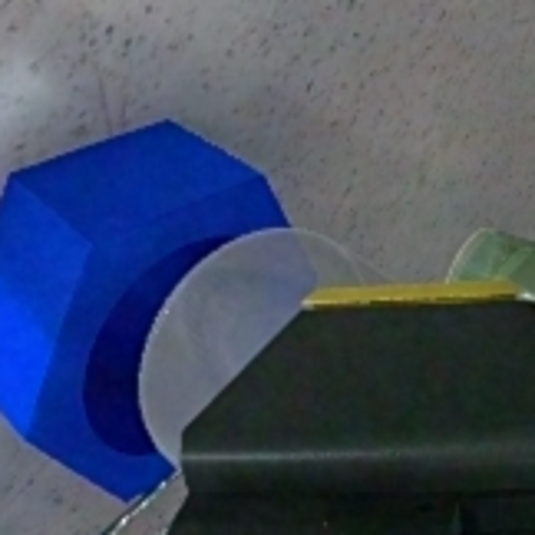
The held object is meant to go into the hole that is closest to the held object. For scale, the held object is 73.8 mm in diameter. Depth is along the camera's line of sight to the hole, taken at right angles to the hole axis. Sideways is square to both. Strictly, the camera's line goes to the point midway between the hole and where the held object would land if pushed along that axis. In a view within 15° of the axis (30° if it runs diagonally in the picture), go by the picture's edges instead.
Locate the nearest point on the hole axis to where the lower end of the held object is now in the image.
[259, 408]
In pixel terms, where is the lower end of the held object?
[263, 359]
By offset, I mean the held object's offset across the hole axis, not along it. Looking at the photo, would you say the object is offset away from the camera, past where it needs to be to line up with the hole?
No
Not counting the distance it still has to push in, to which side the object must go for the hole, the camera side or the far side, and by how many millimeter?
To the far side, 13.7 mm.
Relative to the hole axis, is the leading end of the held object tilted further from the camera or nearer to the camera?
Further
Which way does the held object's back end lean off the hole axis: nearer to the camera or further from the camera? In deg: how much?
Nearer, 15°
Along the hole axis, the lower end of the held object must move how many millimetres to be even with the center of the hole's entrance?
31.9 mm
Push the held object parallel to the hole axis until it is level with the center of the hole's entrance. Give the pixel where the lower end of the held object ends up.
[188, 303]
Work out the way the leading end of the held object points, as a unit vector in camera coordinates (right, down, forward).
[-0.70, -0.33, 0.63]
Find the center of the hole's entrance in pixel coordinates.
[187, 351]
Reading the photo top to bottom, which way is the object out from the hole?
Toward the top
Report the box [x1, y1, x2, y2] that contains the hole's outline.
[83, 236, 278, 454]
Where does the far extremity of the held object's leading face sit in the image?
[334, 416]
